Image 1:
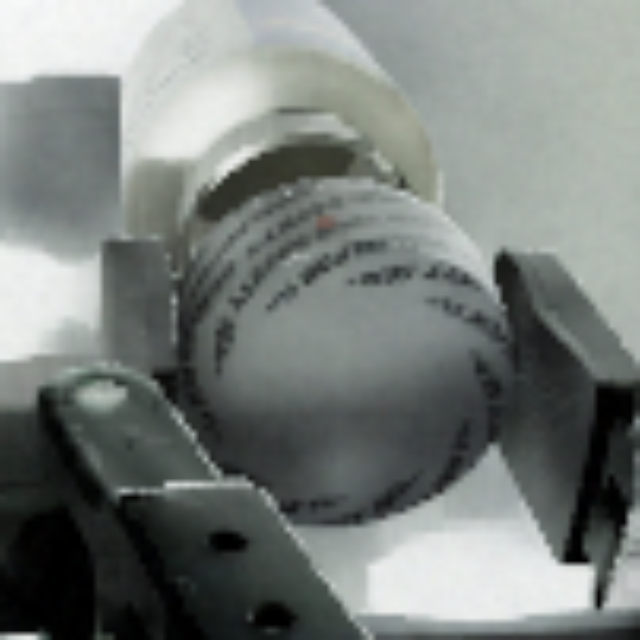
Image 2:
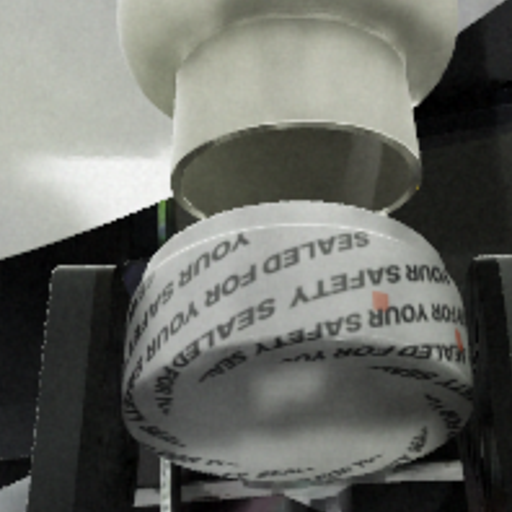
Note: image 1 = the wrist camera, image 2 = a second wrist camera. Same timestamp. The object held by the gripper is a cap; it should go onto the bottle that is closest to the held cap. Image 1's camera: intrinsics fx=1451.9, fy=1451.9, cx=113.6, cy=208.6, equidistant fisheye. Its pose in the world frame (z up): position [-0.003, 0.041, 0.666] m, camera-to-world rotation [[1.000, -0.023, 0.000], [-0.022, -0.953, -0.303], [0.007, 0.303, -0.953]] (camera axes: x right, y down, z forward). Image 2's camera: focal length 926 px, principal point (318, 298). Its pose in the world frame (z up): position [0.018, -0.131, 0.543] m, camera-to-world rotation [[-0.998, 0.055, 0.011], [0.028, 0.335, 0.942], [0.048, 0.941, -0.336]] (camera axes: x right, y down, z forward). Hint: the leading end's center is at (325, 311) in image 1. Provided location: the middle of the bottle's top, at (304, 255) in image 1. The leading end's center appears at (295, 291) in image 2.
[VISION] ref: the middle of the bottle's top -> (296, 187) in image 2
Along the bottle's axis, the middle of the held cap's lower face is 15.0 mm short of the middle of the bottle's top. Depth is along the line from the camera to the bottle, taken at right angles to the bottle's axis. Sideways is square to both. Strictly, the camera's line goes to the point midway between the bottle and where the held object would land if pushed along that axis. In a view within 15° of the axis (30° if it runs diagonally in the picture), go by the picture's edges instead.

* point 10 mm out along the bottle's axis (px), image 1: (314, 282)
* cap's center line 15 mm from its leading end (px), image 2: (298, 403)
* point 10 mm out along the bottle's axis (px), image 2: (300, 259)
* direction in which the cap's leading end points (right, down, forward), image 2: [-0.04, -0.86, 0.52]
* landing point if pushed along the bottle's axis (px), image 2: (290, 181)
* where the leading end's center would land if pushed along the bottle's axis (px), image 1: (309, 269)
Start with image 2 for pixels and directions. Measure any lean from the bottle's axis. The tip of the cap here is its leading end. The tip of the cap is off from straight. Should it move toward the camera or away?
toward
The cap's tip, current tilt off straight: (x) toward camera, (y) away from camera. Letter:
y
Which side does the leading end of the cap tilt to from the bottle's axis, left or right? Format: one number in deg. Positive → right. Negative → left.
0
